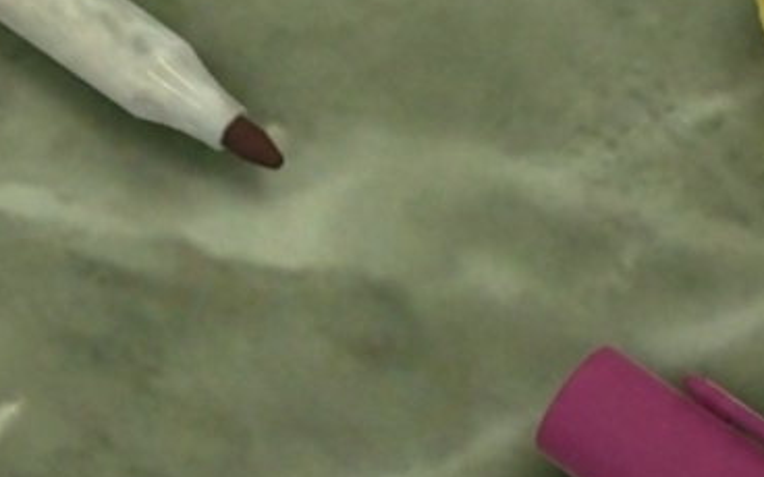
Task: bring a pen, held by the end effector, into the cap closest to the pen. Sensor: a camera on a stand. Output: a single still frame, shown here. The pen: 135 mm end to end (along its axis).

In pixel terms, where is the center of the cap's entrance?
(573, 397)
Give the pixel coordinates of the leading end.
(281, 165)
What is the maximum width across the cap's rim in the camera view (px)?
111
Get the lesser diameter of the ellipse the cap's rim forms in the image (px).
28
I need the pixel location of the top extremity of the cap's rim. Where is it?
(606, 351)
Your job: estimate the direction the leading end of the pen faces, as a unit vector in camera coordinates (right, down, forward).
[0.76, 0.54, -0.37]
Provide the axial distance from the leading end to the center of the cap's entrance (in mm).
34
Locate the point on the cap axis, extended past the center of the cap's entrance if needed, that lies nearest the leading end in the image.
(264, 176)
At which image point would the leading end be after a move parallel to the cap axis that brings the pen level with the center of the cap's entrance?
(589, 384)
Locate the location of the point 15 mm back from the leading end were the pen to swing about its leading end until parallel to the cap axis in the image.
(151, 73)
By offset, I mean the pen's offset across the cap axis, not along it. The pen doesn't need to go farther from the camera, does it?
No, it doesn't.
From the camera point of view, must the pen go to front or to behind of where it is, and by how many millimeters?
To front, 2 mm
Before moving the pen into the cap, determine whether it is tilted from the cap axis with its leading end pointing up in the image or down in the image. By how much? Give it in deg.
0°
